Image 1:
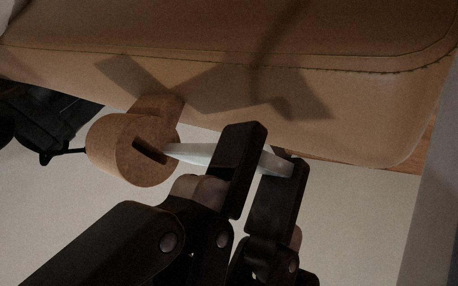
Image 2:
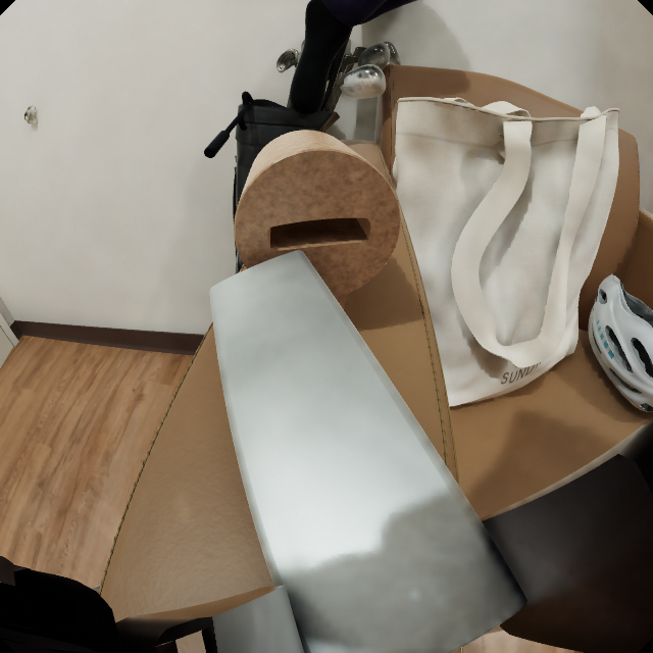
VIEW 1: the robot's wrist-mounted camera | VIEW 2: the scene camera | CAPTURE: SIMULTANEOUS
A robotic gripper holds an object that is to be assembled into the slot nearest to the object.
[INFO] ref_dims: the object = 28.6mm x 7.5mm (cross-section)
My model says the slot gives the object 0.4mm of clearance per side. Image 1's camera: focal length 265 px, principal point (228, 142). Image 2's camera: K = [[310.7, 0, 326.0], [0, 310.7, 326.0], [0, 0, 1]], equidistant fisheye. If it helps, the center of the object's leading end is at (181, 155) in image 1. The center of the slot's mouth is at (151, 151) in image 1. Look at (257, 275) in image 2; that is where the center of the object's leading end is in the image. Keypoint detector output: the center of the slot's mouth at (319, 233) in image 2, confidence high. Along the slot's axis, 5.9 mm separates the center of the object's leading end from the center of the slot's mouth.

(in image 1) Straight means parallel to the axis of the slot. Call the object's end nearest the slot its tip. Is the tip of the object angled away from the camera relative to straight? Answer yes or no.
yes
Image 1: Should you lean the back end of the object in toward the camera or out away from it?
away
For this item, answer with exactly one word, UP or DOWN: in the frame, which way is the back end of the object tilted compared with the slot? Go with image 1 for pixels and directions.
UP
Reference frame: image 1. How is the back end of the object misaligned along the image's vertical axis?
Tilted up
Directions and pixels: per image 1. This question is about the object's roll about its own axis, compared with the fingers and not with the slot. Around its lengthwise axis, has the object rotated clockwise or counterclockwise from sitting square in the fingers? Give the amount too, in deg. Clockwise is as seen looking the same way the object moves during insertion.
10° counterclockwise
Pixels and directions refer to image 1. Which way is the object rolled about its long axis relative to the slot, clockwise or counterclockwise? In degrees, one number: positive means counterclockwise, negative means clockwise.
10
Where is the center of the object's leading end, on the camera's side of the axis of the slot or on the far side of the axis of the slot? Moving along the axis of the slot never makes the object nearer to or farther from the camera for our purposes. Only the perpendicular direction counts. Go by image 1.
far side
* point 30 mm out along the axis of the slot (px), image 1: (177, 158)
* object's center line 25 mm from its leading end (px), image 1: (198, 156)
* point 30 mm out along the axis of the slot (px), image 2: (337, 294)
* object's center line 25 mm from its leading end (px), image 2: (279, 332)
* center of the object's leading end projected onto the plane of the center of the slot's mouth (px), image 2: (258, 265)
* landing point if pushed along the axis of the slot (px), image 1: (176, 153)
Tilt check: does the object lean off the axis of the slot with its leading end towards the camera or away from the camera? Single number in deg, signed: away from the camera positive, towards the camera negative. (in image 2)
1
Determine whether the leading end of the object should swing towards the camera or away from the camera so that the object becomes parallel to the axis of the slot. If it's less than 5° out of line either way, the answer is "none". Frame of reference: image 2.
none
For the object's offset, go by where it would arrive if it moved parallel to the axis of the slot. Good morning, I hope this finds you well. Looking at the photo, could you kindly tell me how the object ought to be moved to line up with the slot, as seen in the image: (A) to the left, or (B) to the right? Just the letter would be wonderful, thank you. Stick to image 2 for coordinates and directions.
B
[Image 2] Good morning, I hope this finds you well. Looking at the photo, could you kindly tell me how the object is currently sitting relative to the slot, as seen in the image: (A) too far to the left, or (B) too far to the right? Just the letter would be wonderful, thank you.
A
